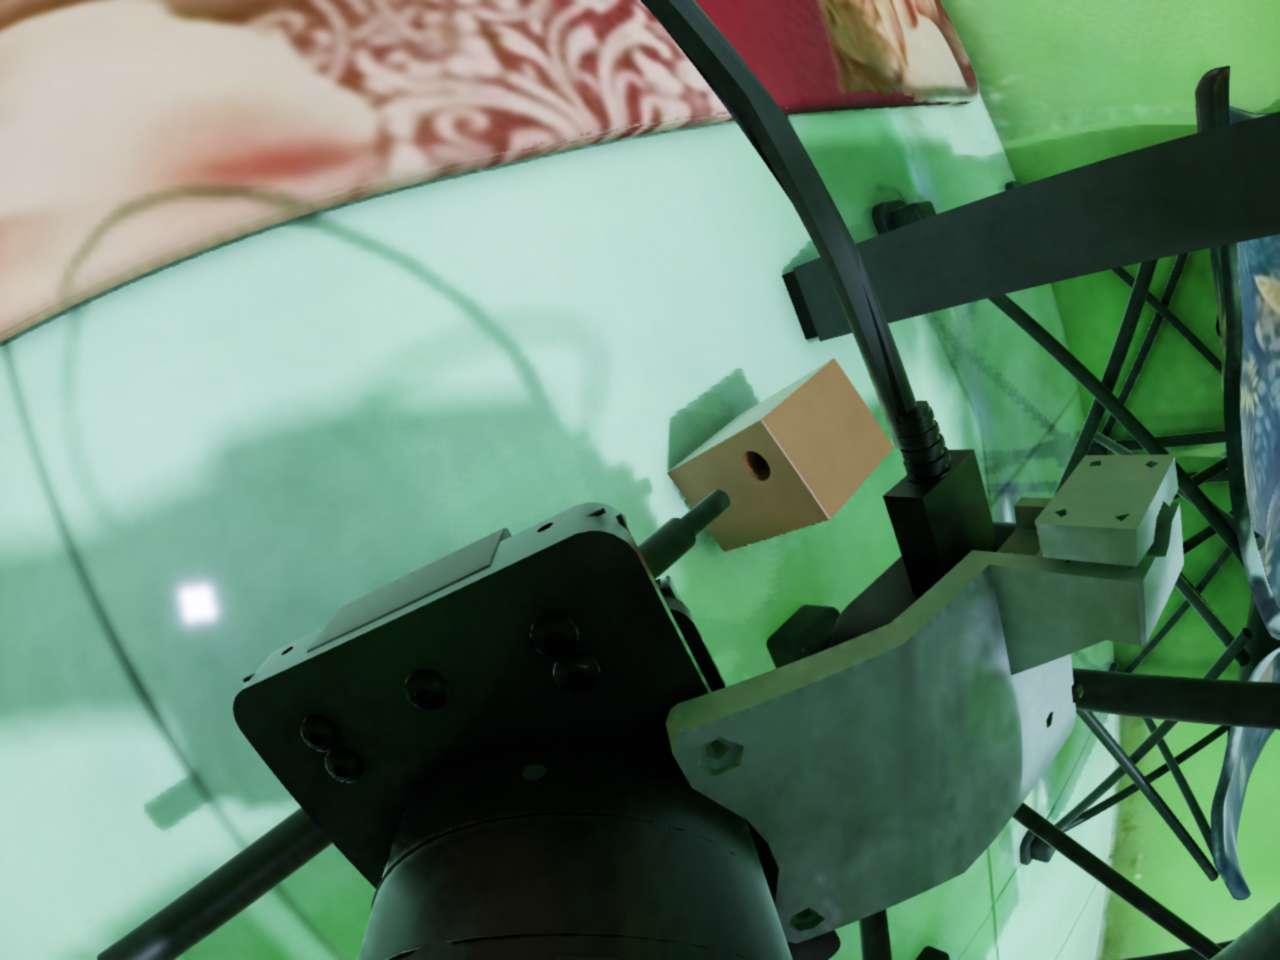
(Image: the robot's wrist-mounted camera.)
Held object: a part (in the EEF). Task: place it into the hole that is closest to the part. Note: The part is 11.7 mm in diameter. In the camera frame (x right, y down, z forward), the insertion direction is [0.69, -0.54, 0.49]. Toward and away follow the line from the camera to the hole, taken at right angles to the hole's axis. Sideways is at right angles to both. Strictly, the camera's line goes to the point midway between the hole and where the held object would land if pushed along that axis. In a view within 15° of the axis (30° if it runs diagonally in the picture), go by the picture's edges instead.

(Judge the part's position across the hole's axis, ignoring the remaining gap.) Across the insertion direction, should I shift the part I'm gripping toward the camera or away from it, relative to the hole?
I should shift it away from the camera.
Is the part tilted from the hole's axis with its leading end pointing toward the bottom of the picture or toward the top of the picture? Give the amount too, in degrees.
1.0° down
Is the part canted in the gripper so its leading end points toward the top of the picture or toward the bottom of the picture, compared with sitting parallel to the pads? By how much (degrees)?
0.2° down
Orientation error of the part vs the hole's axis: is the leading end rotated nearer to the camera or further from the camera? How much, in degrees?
6.4° further
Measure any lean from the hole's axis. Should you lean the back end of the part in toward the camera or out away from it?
away
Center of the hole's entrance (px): (756, 466)
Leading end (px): (722, 498)
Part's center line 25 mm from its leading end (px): (678, 535)
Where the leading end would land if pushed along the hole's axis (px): (759, 464)
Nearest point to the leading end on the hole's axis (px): (719, 499)
